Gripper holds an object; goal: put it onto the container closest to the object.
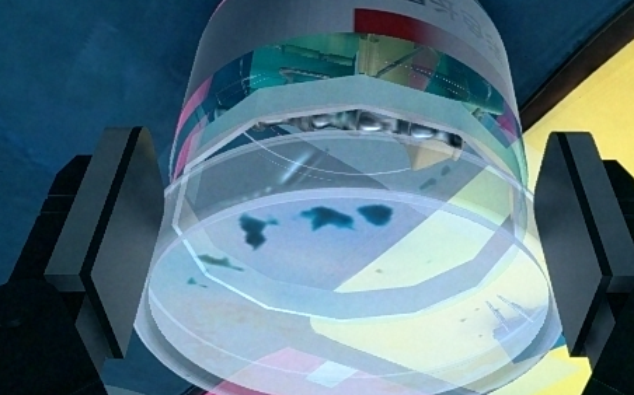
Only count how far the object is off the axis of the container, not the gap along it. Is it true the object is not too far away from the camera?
Yes

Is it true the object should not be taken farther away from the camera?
No
